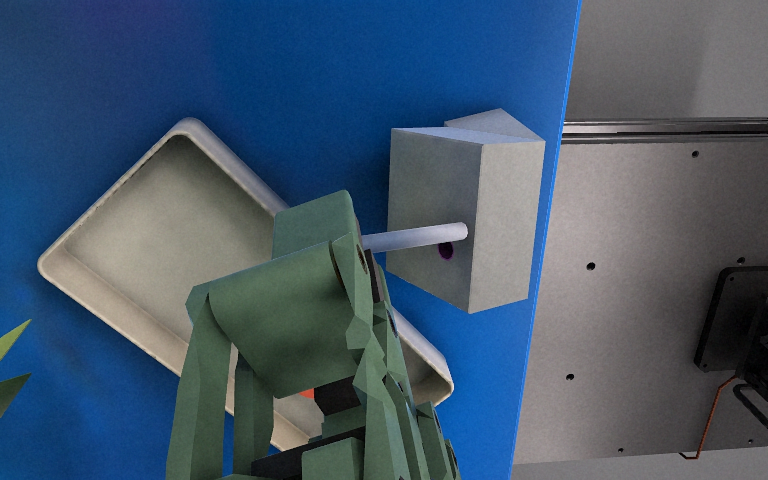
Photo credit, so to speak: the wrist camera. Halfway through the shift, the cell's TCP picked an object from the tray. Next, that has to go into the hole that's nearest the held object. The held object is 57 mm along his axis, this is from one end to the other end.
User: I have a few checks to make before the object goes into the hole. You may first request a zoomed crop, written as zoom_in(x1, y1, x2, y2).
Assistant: zoom_in(390, 160, 530, 300)
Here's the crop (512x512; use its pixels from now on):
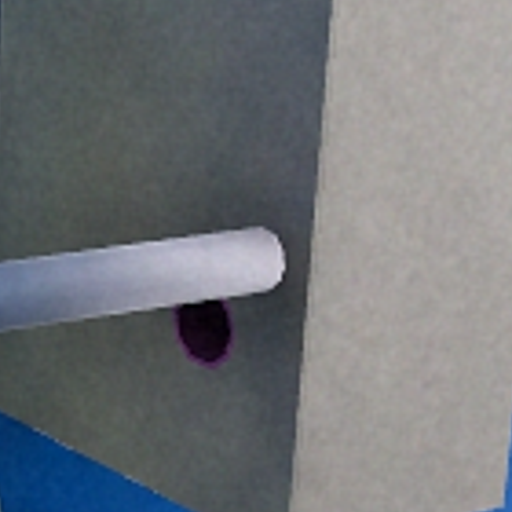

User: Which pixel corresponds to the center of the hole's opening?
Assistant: (203, 323)

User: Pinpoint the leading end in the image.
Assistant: (272, 258)

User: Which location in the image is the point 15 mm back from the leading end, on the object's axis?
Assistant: (128, 276)

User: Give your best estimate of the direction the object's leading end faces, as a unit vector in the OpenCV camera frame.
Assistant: [0.92, -0.12, 0.36]

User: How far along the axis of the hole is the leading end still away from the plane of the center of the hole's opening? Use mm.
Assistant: 1.0 mm

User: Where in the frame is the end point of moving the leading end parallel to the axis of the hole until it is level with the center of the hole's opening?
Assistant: (280, 256)

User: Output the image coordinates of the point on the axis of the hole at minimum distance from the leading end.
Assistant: (195, 325)

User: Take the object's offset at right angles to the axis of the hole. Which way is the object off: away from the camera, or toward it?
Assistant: toward

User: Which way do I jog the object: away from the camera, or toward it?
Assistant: away

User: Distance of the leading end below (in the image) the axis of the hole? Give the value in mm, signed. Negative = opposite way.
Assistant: -5.1

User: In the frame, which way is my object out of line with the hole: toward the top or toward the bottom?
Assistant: top

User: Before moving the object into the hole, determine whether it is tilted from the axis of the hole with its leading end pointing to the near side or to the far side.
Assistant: Near side
